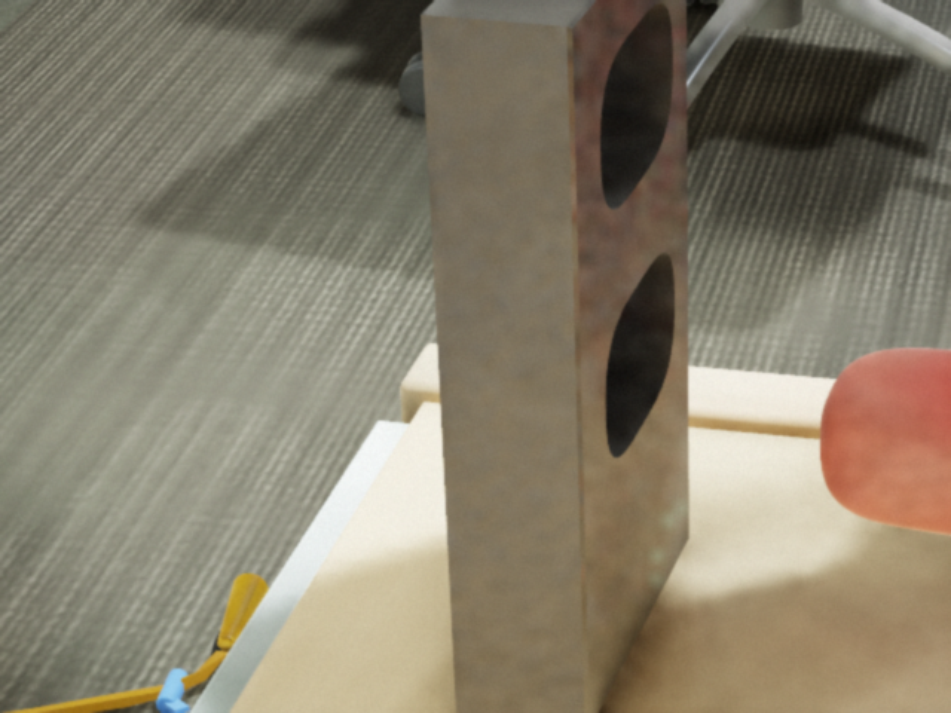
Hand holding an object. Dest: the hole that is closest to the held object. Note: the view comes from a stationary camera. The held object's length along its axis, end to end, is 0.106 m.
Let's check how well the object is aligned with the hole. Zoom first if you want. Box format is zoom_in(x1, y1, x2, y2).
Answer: zoom_in(411, 60, 951, 600)
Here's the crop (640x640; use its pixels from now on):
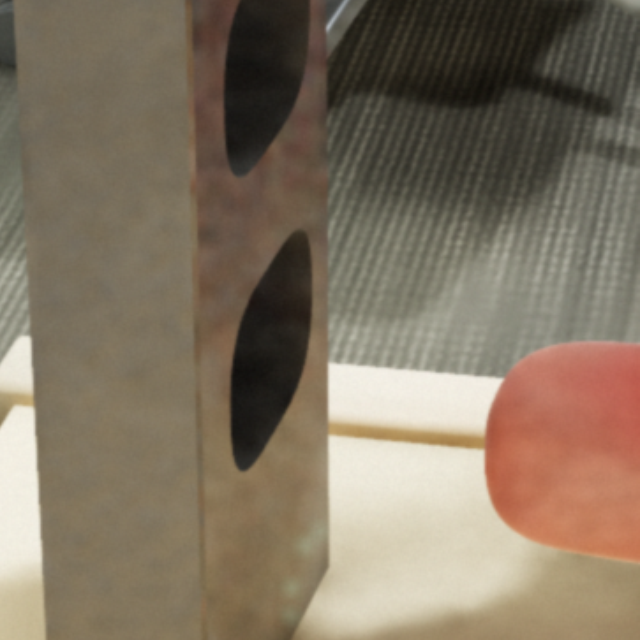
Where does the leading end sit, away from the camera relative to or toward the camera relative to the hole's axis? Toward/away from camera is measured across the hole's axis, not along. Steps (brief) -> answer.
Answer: Leading end at (488, 433), hole at (272, 348)
Gap along the axis ≈ 28.4 mm
Pushed straight in, it lands at (278, 407)
Its miss has a component of 12.7 px away from the camera
Scale that way ≈ 1.86 px/mm
Offset = 12.7 / 1.86 = 6.8 mm
Answer: away
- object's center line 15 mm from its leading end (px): (603, 446)
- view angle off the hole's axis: 76°
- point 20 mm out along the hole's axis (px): (421, 365)
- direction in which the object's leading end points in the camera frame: [-0.95, -0.11, 0.30]
